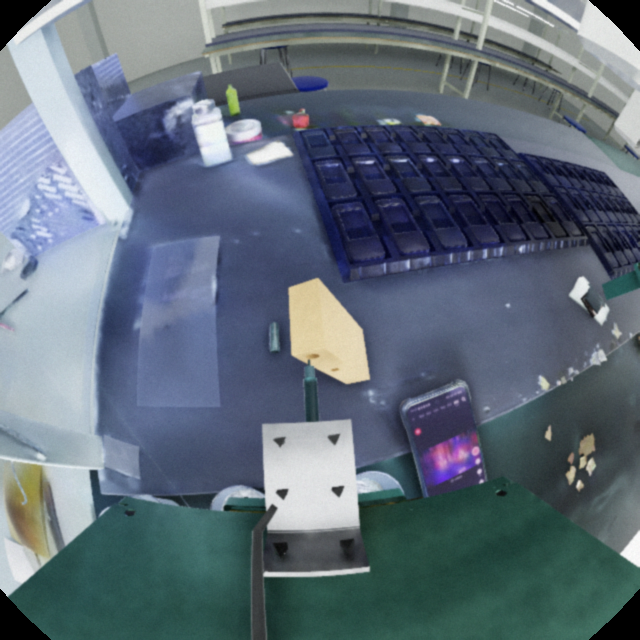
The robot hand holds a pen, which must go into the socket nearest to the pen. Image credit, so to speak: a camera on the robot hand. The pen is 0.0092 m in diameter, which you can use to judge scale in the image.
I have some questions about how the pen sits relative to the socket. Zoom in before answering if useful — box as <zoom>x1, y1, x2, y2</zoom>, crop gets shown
<zoom>270, 320, 370, 420</zoom>
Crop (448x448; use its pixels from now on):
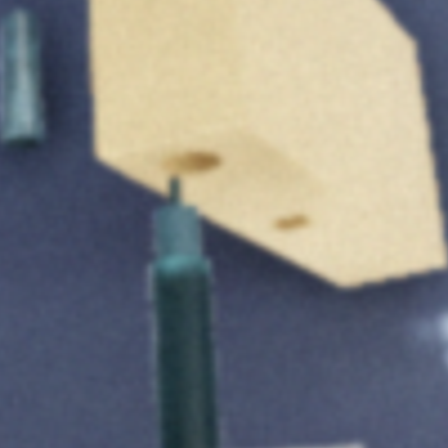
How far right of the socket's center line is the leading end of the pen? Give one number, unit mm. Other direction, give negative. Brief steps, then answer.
Leading end at (174,175), socket at (190,163)
Gap along the axis ≈ 2.8 mm
Pushed straight in, it lands at (173,158)
Its miss has a component of 16.8 px left
Scale that way ≈ 6.4 px/mm
Offset = 16.8 / 6.4 = 2.6 mm
Answer: -2.6
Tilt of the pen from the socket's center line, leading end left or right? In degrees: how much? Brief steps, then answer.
Leading end at (174,175)
30 mm back along its center line: (185,367)
If it were straight, that would be at (189,367)
The difference has a component of 4.3 px left
At about 6.79 px/mm, that's 4.3 / 6.79 = 0.6 mm
Its back end leans asin(0.6 / 30) = 1° that way, so its leading end points right
Answer: Right, 1°
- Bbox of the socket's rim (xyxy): [158, 152, 222, 173]
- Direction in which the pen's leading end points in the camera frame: [-0.07, -0.90, 0.42]
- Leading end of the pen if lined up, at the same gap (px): (191,180)
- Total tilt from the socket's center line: 2°
